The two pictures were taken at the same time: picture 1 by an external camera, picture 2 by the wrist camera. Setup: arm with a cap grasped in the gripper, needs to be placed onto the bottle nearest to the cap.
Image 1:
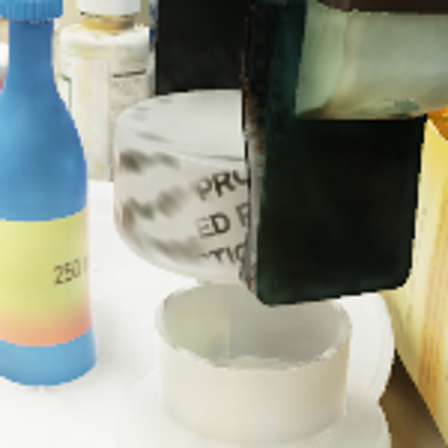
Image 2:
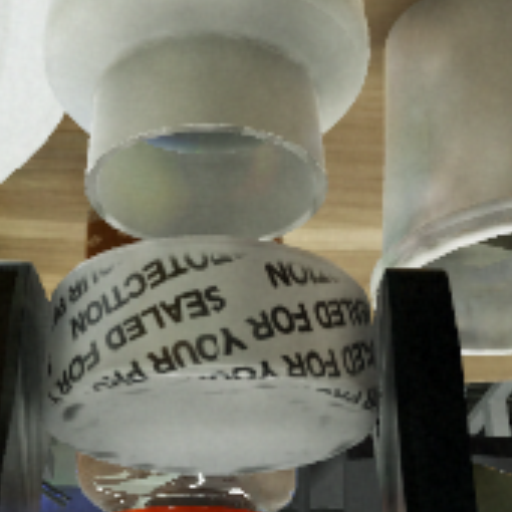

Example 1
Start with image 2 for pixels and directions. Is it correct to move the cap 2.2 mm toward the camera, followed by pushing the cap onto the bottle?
Yes. It's already straight, so go ahead.
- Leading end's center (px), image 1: (242, 232)
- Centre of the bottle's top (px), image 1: (253, 318)
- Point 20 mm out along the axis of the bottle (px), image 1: (256, 197)
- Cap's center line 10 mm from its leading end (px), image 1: (245, 167)
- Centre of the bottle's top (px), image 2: (206, 193)
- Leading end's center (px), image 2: (210, 305)
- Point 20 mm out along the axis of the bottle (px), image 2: (207, 336)
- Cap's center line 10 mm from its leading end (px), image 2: (210, 379)
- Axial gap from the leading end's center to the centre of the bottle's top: 14.8 mm
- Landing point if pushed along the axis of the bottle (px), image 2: (209, 202)
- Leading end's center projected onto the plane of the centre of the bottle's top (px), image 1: (240, 321)
